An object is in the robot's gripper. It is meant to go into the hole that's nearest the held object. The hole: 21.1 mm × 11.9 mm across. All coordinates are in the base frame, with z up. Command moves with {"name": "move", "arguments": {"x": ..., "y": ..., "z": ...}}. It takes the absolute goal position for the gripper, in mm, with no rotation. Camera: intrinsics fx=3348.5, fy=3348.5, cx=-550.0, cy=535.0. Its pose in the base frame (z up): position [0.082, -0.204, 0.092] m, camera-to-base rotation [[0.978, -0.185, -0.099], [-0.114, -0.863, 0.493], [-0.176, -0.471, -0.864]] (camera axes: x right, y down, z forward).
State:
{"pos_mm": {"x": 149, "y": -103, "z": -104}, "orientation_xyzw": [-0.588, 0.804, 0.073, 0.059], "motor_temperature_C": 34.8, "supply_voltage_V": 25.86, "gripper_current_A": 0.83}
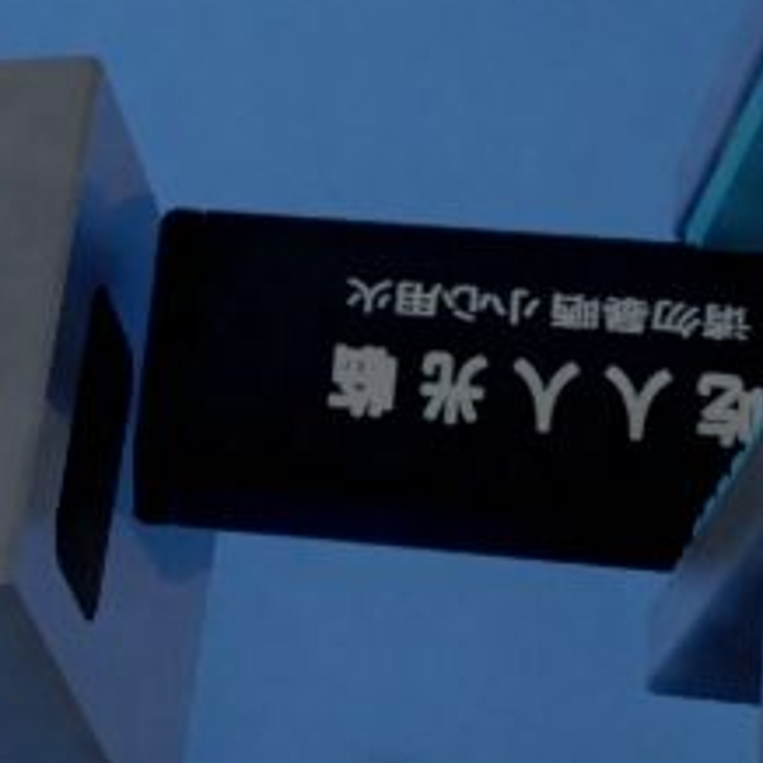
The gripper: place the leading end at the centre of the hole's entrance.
{"name": "move", "arguments": {"x": 145, "y": -108, "z": -106}}
